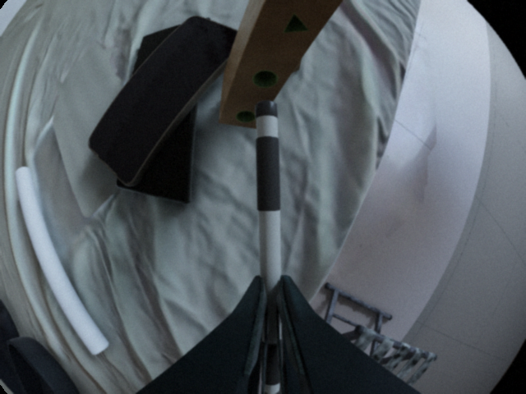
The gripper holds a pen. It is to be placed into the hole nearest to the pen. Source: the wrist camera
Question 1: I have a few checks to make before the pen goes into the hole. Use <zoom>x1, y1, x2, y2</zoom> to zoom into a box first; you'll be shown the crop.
<zoom>190, 50, 340, 200</zoom>
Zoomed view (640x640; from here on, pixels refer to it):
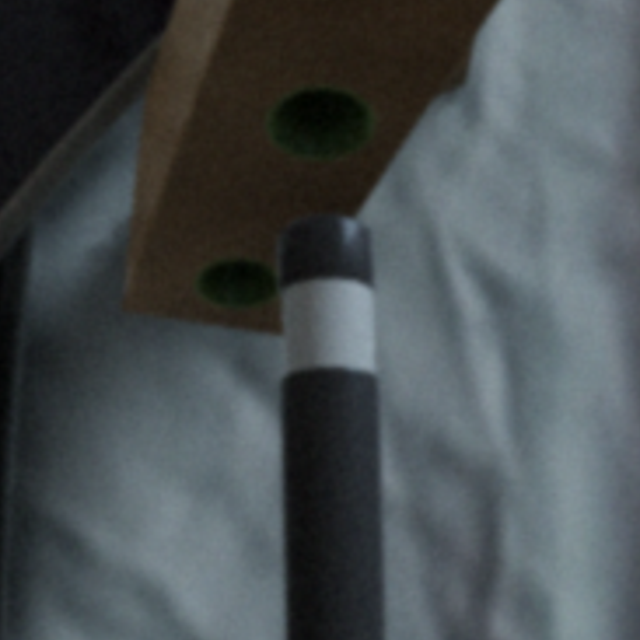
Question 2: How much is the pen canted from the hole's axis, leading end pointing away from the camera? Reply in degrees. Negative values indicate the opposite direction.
-16
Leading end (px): (325, 229)
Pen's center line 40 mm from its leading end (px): (335, 612)
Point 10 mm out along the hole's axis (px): (322, 187)
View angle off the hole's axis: 44°
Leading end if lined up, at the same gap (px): (324, 225)
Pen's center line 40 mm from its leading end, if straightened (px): (336, 593)
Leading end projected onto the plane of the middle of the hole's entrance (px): (321, 128)
